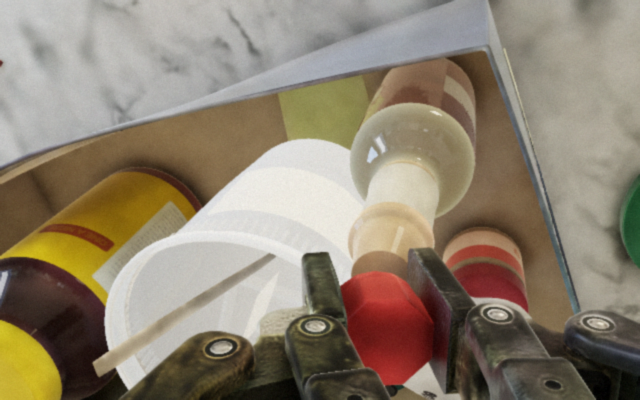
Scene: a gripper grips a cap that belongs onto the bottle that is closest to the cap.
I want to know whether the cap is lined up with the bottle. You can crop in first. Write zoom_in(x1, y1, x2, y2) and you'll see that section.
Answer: zoom_in(290, 210, 470, 390)
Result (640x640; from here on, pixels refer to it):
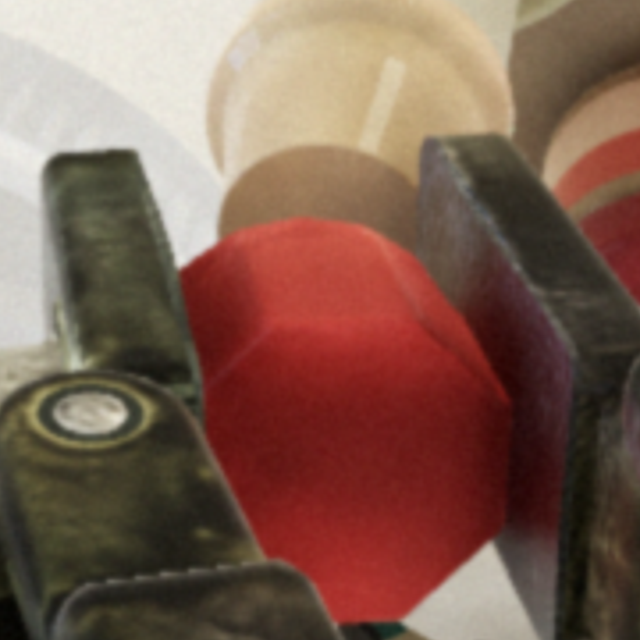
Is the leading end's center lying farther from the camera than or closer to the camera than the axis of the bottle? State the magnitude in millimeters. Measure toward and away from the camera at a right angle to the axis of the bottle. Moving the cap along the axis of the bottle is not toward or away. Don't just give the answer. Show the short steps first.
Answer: Leading end at x=296, y=367, bottle at x=327, y=242
Gap along the axis ≈ 16.2 mm
Pushed straight on, it lands at x=326, y=248
Its miss has a component of 5.9 px farther from the camera
Scale that way ≈ 10.74 px/mm
Offset = 5.9 / 10.74 = 0.5 mm
=> 0.5 mm farther
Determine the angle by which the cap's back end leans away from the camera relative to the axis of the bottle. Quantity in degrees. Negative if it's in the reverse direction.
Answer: -10
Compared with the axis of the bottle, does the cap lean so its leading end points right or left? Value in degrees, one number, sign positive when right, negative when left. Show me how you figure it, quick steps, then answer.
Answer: Leading end at x=296, y=367
10 mm back along its center line: x=324, y=440
If it were straight, that would be at x=275, y=453
The difference has a component of 44.6 px right
At about 14.85 px/mm, that's 44.6 / 14.85 = 3.0 mm
Its back end leans asin(3.0 / 10) = 17° that way, so its leading end points left
=> -17
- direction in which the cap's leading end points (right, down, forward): [-0.11, -0.32, 0.94]
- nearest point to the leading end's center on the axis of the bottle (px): x=297, y=361
